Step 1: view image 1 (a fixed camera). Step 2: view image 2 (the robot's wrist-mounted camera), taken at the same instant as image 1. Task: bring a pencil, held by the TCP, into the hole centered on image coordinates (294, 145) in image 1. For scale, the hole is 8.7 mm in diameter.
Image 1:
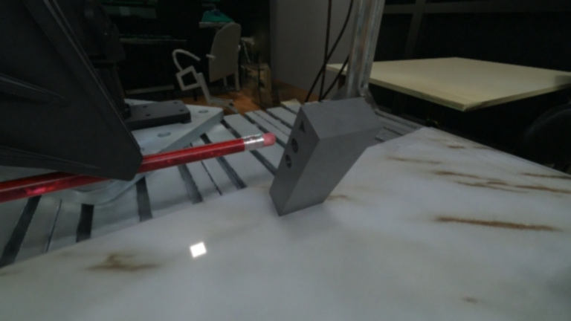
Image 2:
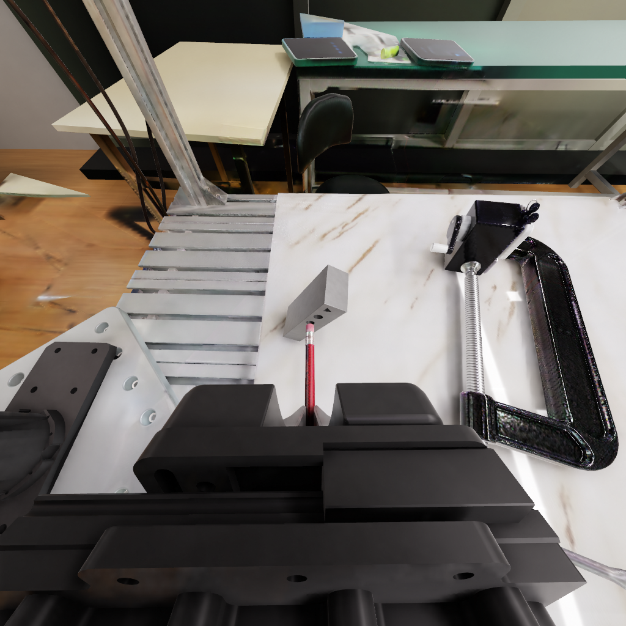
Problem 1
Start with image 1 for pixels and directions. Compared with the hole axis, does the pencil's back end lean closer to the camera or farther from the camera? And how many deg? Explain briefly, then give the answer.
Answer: If it were straight, the pencil would be seen about 69° from end-on
It's seen about 62° from end-on
Its back end leans 69 - 62 = 7° closer to the camera, so its leading end points farther from the camera
So: Closer, 7 degrees

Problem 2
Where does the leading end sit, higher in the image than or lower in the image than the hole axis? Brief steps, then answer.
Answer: Leading end at (273, 138), hole at (294, 145)
Gap along the axis ≈ 10.8 mm
Pushed straight in, it lands at (289, 135)
Its miss has a component of 11.1 px up in the image
Scale that way ≈ 1.71 px/mm
Offset = 11.1 / 1.71 = 6.5 mm
So: Higher

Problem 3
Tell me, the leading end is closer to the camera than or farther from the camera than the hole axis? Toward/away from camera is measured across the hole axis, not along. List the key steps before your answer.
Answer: Image 1: leading end at (273, 138), hole at (294, 145)
Image 2: leading end at (310, 325), hole at (318, 316)
Let g be the gap along the axis, d the offset away from image 1's camera, and s the offset downward in image 1
s ≈ -6.5 mm
In image 1 it looks 11.2 mm out along the axis: 0.9 g + 0.44 d + 0.01 s = 11.2
In image 2 it looks -6.3 mm across the axis (right is positive): -0.87 d + 0.49 s = -6.3
Solving: g = 10.8 mm, d = 3.6 mm
So: Farther

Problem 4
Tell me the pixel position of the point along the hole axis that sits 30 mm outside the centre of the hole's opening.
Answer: (245, 156)

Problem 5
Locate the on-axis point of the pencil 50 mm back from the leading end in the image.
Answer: (182, 156)

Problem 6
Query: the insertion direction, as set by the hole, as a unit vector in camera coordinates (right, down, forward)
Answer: [0.90, -0.21, 0.39]

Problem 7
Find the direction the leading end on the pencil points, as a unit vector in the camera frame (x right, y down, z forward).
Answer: [0.84, -0.21, 0.50]

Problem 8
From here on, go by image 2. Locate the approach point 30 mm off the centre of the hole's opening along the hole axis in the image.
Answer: (314, 348)

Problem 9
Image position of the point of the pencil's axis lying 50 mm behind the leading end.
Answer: (309, 383)

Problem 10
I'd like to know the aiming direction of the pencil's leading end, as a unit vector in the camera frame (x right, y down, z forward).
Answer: [-0.01, -0.86, 0.50]

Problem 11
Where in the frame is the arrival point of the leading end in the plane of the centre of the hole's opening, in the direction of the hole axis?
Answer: (311, 314)

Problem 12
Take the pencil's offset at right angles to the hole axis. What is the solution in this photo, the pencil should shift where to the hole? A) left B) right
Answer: B

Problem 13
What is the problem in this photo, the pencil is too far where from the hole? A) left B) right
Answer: A
